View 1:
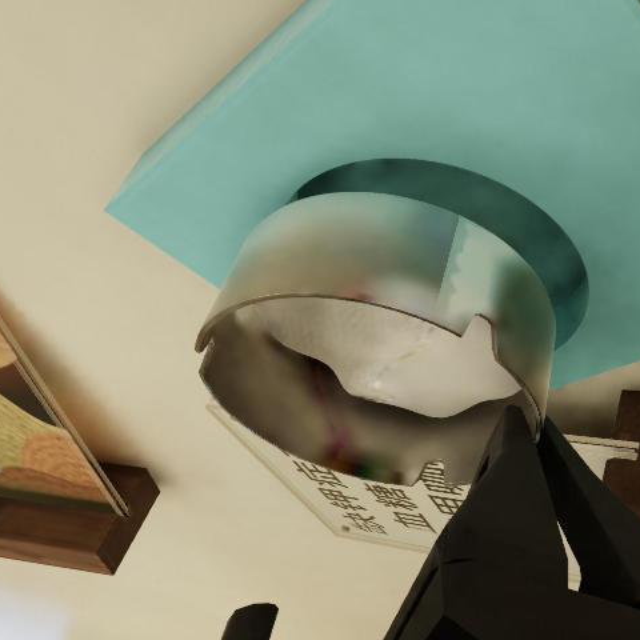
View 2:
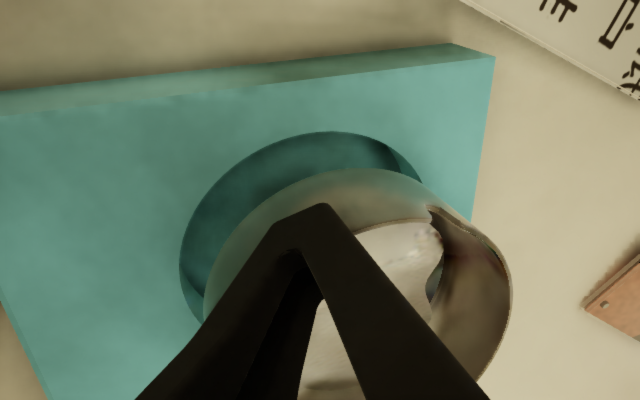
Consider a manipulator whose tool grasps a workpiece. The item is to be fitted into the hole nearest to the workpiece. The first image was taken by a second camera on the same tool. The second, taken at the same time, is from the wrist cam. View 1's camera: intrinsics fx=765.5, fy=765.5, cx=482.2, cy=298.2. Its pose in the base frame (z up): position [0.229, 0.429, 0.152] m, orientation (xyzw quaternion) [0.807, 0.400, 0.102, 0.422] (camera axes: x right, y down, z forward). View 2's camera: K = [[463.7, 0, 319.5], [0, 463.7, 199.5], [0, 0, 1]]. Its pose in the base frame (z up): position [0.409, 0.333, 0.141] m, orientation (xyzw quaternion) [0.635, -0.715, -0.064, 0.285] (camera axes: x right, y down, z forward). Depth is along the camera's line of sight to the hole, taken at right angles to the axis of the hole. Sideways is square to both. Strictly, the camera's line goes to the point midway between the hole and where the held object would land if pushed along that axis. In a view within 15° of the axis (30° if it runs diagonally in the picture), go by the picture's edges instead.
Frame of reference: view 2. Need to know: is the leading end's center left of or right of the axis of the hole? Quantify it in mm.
1.3 mm right
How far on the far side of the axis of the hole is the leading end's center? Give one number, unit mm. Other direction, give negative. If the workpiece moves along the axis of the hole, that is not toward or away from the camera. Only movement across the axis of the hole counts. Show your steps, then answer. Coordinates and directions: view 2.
View 2: leading end at x=337, y=285, hole at x=314, y=255
View 1: leading end at x=398, y=306, hole at x=430, y=281
Let g be the gap along the axis, d the offset away from view 2's camera, and s the offset to the right in view 2
s ≈ 1.3 mm
In view 2 it looks 11.5 mm out along the axis: 0.64 g + 0.77 d - 0.01 s = 11.5
In view 1 it looks 8.3 mm out along the axis: 0.78 g - 0.14 d + 0.61 s = 8.3
Solving: g = 10.7 mm, d = 6.0 mm
=> 6.0
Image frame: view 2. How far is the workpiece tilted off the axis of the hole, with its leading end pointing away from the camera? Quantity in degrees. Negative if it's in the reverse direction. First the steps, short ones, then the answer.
Leading end at x=337, y=285
10 mm back along its center line: x=349, y=306
If it were straight, that would be at x=349, y=306
The difference has a component of 0.2 px toward the camera
At about 2.4 px/mm, that's 0.2 / 2.4 = 0.1 mm
Its tail end leans asin(0.1 / 10) = 1° that way, so its leading end points away from the camera
=> 1
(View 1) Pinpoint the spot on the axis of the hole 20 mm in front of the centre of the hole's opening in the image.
x=413, y=341
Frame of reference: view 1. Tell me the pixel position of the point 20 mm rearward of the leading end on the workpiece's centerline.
x=378, y=370
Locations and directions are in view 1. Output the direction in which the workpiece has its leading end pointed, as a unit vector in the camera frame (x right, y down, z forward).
[0.17, -0.77, 0.62]
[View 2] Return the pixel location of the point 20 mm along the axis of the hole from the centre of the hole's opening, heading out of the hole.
x=337, y=294
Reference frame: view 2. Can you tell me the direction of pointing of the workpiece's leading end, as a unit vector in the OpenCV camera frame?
[-0.33, -0.45, 0.83]
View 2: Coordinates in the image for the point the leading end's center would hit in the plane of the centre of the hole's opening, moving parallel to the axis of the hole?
x=325, y=266
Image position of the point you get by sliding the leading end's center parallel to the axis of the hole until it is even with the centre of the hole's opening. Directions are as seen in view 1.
x=408, y=275
